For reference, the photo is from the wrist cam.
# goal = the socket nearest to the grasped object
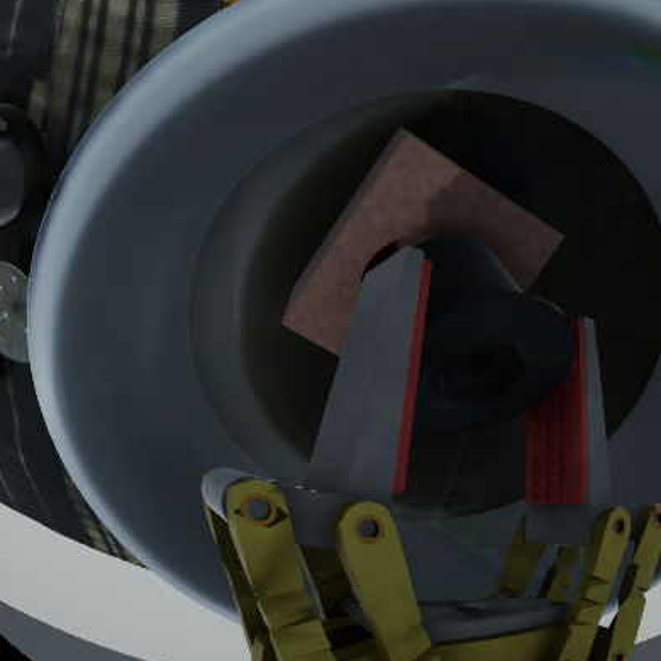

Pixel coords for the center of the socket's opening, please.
[420, 291]
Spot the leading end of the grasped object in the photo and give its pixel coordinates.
[445, 279]
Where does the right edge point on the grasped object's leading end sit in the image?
[495, 260]
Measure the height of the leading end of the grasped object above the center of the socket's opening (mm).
7 mm
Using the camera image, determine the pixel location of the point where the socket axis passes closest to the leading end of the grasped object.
[422, 299]
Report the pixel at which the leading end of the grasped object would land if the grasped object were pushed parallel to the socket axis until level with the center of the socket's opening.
[442, 272]
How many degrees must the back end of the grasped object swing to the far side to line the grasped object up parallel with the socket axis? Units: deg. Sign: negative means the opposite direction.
-15
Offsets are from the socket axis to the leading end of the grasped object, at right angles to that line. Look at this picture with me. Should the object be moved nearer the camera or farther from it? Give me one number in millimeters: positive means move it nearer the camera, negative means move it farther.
-4 mm
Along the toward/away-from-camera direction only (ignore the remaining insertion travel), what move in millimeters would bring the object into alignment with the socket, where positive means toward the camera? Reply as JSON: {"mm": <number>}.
{"mm": -4}
